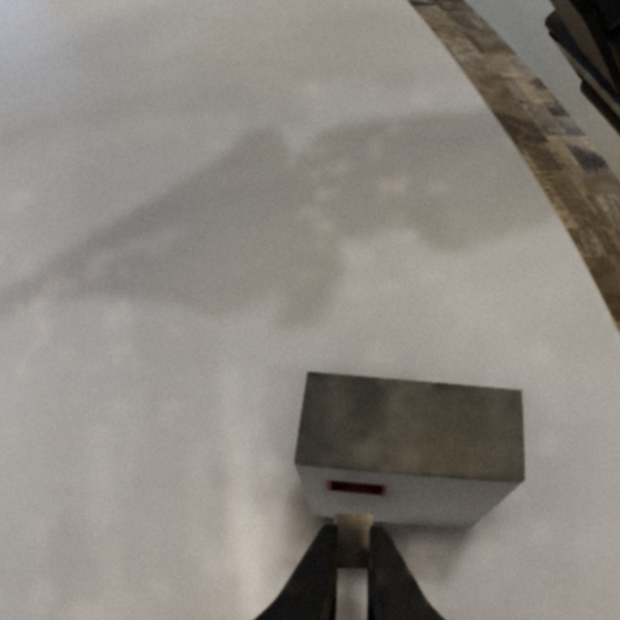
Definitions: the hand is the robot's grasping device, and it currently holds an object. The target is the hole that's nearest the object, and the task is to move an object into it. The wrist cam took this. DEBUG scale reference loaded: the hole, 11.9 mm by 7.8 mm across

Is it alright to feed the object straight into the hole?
No. Swing the object's rear end 5° left and 16° to the near side, pivoting on its leading end. Move the object 3 mm to the near side. Then push it straight in.
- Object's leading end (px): (354, 513)
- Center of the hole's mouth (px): (356, 488)
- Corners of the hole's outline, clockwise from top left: (329, 480), (383, 485), (381, 494), (330, 490)
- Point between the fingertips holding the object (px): (353, 544)
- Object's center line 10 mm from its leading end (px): (353, 556)
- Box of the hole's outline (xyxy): [329, 480, 383, 494]
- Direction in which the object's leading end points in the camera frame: [0.02, -0.98, 0.18]
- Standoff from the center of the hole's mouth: 5 mm
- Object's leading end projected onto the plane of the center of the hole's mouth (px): (356, 491)
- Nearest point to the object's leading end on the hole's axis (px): (353, 510)
